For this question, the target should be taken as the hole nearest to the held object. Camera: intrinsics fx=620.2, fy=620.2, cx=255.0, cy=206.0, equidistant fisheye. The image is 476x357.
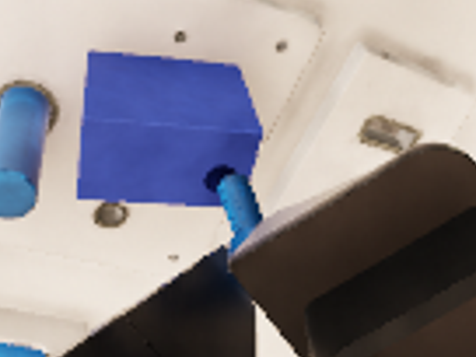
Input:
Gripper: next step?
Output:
Swing the held object's tail end 3° left and 6° towards the camera, pivoting on its leading end. Move the held object 2.7 mm left and 2.2 mm away from the camera. Then push it straight in.
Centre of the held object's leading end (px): (233, 185)
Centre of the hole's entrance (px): (221, 179)
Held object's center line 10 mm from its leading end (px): (243, 213)
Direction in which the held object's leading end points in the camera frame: [-0.26, -0.69, 0.68]
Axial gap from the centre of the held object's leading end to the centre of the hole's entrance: 6.1 mm
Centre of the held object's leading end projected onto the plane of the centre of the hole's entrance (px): (229, 170)
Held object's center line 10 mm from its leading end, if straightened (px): (240, 211)
